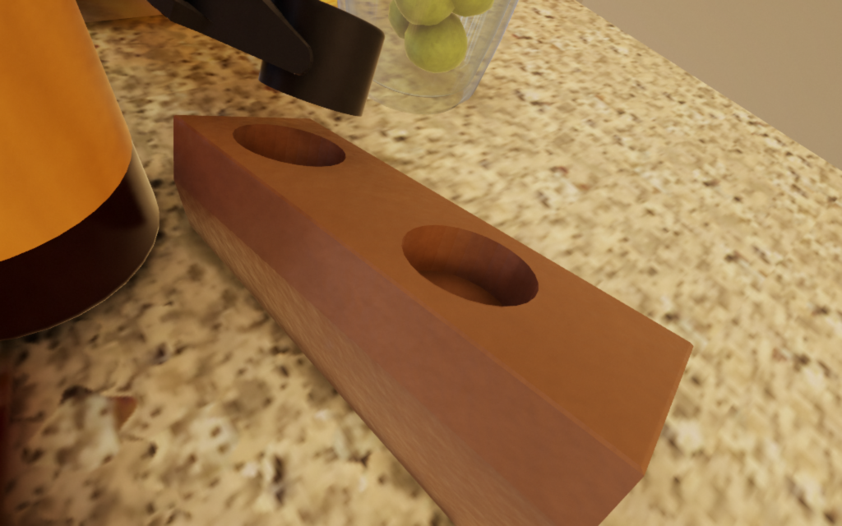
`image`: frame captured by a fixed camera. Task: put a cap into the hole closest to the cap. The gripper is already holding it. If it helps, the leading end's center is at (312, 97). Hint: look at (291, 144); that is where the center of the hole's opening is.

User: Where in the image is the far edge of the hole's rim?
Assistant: (294, 128)
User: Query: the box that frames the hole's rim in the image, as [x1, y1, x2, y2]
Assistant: [233, 124, 345, 166]
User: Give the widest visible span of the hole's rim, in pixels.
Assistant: 115 px
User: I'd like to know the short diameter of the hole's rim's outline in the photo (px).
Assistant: 35 px
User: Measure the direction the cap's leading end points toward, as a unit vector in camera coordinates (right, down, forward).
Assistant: [-0.34, 0.87, 0.35]
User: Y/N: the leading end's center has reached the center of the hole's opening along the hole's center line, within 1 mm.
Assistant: No
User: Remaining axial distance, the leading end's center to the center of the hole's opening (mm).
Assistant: 14.1 mm
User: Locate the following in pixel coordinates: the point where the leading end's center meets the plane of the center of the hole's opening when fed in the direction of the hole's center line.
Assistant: (305, 143)
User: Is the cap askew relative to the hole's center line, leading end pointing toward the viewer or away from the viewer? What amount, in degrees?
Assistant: Toward, 7°
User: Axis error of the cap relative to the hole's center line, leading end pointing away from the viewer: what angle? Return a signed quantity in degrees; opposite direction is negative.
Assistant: -7
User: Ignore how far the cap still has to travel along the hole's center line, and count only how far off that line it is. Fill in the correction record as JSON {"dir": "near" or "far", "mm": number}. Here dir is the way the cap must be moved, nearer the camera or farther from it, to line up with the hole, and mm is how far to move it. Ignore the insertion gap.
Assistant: {"dir": "near", "mm": 3.5}
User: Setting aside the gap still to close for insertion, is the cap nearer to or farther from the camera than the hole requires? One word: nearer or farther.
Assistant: farther
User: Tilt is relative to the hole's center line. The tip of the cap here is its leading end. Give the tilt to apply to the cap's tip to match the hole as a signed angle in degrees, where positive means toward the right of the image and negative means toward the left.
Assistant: +5°
